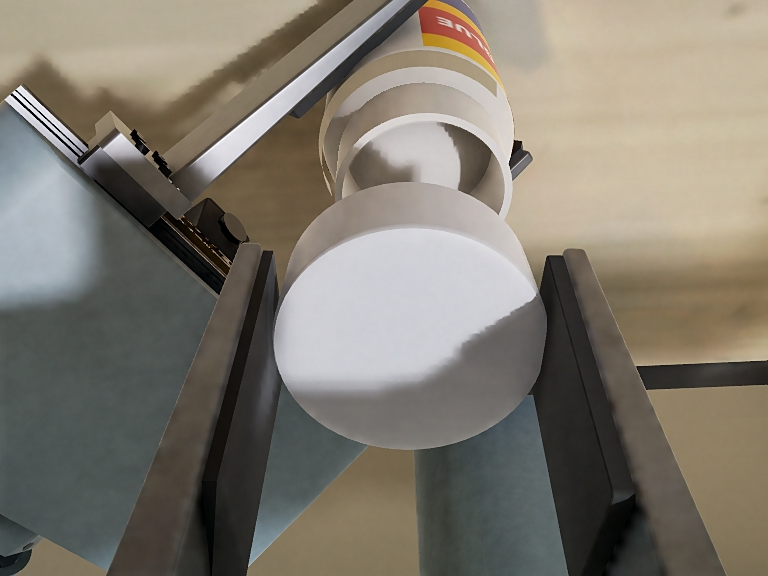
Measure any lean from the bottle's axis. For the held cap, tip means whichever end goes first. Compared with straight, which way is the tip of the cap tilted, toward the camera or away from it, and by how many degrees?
Away from the camera, 8°

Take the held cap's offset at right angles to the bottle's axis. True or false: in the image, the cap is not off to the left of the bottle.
False
